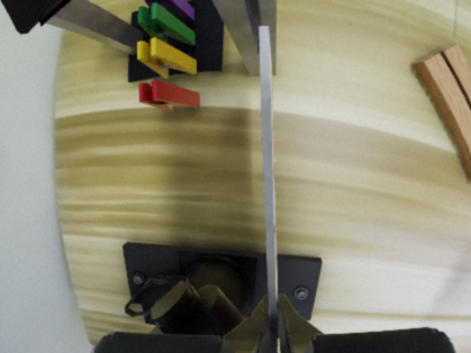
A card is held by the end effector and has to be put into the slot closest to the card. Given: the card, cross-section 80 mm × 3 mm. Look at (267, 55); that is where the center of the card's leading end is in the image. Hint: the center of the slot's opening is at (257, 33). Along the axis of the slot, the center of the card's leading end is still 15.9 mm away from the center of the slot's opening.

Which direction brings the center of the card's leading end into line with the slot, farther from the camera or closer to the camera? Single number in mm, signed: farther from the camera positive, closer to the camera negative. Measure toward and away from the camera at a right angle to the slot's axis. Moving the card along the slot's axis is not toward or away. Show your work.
Leading end at (267, 55), slot at (257, 33)
Gap along the axis ≈ 15.9 mm
Pushed straight in, it lands at (266, 24)
Its miss has a component of 9.4 px closer to the camera
Scale that way ≈ 0.69 px/mm
Offset = 9.4 / 0.69 = 13.6 mm
=> 13.6

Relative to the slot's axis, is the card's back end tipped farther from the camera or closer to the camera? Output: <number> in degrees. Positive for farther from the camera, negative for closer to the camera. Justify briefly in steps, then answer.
If it were straight, the card would be seen about 75° from end-on
It's seen about 75° from end-on
Its back end leans 75 - 75 = 0°
=> 0

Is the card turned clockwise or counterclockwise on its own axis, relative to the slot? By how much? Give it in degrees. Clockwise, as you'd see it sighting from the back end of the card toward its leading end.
0°

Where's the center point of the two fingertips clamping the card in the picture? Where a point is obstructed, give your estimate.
(274, 291)

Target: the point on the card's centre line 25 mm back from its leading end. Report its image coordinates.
(268, 107)

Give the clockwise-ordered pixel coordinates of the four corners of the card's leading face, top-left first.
(258, 25), (268, 25), (272, 71), (266, 71)
